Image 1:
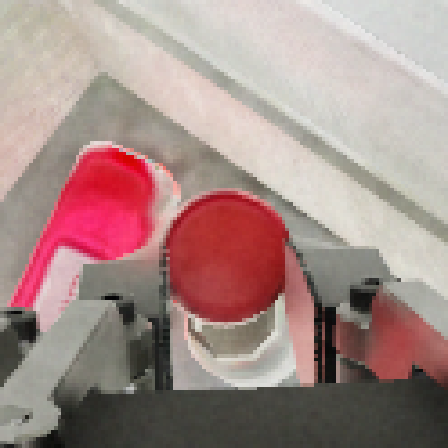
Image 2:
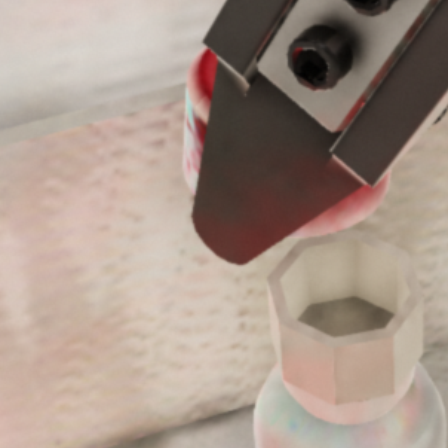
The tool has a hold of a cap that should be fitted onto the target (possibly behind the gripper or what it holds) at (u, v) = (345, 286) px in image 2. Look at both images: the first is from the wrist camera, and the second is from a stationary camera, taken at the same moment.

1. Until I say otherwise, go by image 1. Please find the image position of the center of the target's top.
(231, 312)
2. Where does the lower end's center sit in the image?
(223, 262)
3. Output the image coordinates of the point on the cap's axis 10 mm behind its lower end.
(225, 257)
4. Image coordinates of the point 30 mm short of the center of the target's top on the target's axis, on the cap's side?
(213, 293)
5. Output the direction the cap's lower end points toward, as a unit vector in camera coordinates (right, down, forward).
[0.04, 0.22, 0.97]
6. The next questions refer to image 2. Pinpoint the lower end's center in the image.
(285, 171)
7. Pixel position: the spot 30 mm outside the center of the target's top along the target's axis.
(338, 86)
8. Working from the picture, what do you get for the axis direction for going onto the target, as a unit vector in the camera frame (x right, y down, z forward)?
[0.07, 0.79, 0.62]
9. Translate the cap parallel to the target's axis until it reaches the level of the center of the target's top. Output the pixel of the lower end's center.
(291, 259)
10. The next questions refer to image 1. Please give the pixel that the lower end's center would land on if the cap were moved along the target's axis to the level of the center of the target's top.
(231, 273)
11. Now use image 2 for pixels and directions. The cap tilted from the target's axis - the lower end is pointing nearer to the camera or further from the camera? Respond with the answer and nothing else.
Nearer
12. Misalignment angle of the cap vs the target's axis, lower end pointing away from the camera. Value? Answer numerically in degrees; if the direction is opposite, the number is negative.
-5
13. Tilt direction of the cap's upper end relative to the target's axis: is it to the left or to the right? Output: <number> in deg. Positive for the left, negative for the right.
-7
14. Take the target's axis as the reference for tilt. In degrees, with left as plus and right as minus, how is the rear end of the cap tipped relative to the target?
-7°
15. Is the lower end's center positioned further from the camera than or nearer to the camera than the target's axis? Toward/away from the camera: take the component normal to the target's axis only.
Further
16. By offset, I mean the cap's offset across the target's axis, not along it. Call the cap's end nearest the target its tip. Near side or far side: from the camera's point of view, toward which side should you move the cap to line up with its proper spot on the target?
Near side
